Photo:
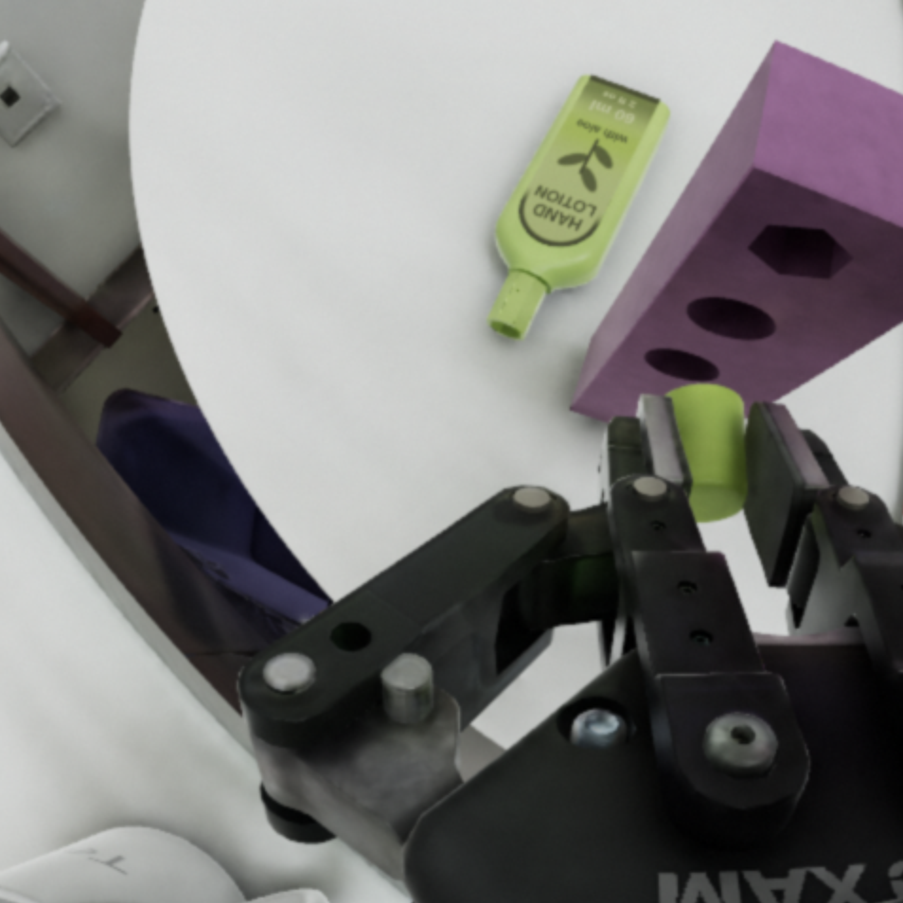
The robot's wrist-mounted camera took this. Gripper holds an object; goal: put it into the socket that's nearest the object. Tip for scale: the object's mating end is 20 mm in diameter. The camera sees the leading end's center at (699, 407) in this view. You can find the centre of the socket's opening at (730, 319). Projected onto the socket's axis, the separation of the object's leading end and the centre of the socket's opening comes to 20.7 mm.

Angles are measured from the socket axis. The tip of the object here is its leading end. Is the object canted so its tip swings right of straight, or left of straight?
Left
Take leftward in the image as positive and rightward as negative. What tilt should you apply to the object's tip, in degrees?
-15°
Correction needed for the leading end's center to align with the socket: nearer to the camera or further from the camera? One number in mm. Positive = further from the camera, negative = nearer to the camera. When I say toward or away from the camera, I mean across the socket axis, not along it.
-4
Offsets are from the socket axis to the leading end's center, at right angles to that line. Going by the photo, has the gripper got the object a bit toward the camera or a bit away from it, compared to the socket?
A bit away from the camera, 4 mm.
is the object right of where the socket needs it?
no
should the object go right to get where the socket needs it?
yes
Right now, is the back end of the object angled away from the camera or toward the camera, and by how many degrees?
Toward the camera, 15 degrees
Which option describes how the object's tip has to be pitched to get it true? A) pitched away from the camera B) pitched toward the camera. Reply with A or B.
B
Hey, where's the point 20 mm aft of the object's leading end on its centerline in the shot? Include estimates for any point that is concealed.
(704, 488)
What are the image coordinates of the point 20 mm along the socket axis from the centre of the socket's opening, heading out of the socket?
(712, 401)
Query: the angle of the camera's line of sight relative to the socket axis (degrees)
65°
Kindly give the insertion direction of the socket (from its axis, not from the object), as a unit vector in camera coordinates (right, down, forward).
[0.30, -0.89, 0.34]
